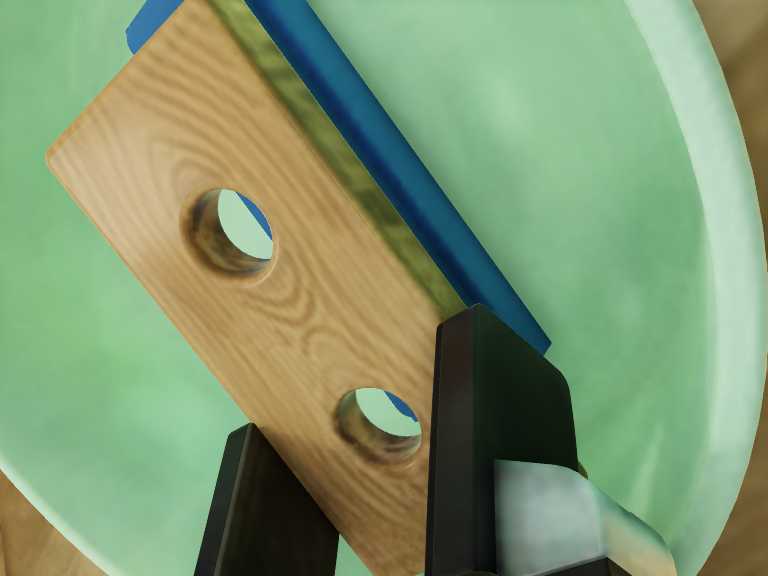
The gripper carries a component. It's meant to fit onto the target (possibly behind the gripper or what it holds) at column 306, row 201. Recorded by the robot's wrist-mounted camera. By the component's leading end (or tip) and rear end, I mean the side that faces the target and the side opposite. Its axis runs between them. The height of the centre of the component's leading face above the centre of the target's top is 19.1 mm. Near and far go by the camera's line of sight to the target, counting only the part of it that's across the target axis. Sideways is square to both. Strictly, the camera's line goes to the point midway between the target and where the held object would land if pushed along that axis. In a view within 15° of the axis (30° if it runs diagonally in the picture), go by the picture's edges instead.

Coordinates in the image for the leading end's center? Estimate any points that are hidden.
[327, 305]

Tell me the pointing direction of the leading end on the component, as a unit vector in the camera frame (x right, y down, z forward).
[0.35, -0.40, 0.84]

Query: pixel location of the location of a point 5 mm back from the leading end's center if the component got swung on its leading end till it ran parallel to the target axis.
[309, 319]

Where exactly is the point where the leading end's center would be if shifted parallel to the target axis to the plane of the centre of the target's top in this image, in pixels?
[384, 256]

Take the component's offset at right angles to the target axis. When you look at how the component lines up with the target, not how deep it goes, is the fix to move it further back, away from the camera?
Yes

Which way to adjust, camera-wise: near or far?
Far.

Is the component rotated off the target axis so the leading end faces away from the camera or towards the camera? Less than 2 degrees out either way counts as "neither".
away

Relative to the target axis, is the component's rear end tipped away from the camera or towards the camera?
towards

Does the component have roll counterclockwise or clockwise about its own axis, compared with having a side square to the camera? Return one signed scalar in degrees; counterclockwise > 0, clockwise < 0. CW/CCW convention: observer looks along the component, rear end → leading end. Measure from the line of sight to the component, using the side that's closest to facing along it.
-10.7

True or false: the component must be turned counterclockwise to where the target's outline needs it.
True
